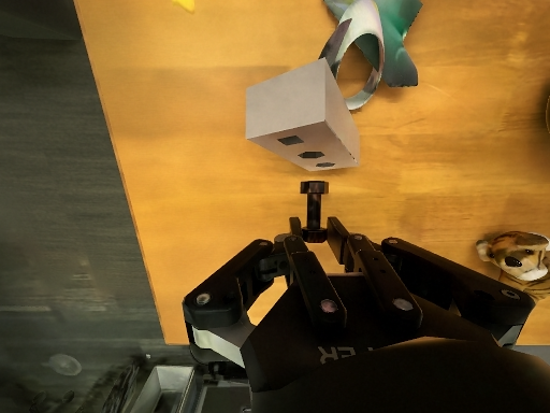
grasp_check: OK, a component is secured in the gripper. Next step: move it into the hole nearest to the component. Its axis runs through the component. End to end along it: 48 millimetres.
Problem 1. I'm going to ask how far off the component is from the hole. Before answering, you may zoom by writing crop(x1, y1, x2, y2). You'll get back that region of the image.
crop(260, 120, 410, 270)
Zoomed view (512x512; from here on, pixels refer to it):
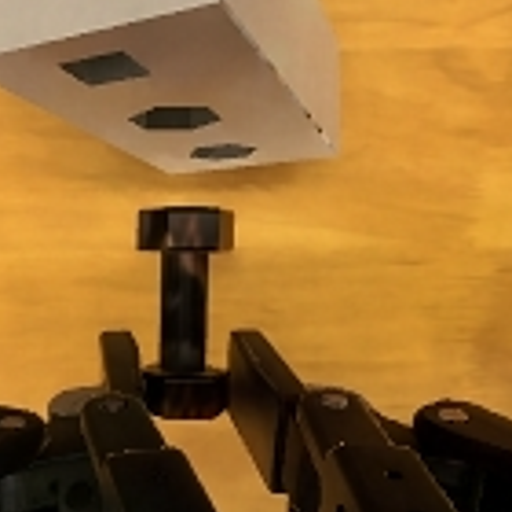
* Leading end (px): (186, 207)
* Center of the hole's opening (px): (175, 119)
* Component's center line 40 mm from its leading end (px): (182, 376)
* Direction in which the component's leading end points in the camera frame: [0.01, -1.00, -0.08]
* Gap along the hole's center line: 22.9 mm
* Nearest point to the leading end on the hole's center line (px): (174, 212)
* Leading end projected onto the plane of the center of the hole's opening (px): (186, 110)
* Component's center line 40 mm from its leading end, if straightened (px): (186, 379)
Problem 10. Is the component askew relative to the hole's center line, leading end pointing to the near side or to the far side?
Near side
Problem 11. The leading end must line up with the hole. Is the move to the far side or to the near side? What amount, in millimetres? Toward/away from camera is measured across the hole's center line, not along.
Can't tell exactly from this view: probably between 4.0 mm to the near side and 10.0 mm to the far side. I'd look again from closer, or from another side.
